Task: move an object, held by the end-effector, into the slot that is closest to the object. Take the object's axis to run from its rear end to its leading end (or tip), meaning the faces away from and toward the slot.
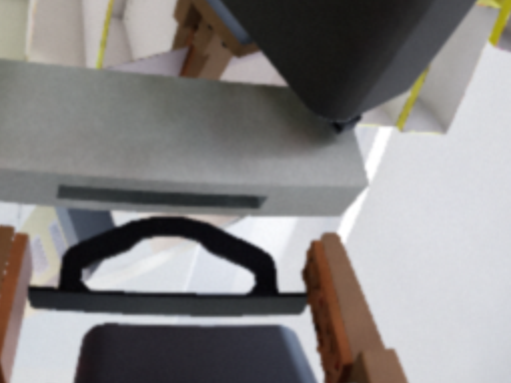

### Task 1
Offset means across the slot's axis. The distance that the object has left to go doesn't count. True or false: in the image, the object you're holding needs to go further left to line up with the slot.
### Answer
True
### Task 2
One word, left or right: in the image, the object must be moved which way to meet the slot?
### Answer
left
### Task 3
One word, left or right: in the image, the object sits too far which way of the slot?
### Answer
right
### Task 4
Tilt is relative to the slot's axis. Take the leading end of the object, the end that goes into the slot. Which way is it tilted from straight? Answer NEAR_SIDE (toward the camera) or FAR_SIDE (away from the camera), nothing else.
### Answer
FAR_SIDE
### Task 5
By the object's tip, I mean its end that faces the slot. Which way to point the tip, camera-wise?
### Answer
Toward the camera.
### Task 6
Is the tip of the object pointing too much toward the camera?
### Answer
No
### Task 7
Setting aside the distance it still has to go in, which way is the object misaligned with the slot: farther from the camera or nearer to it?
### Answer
Nearer
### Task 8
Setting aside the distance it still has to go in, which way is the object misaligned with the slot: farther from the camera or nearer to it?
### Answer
Nearer
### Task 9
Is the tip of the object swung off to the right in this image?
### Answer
Yes.
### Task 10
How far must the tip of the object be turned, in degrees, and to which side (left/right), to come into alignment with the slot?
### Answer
4.4 degrees, left
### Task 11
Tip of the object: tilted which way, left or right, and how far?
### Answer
4.4° to the right
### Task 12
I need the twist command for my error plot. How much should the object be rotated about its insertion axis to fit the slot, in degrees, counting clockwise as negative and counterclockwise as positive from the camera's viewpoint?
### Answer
-11.3°
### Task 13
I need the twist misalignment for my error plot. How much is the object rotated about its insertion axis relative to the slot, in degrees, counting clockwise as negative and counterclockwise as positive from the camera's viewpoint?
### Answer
11.3°
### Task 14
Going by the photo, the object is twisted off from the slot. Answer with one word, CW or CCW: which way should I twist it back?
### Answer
CW
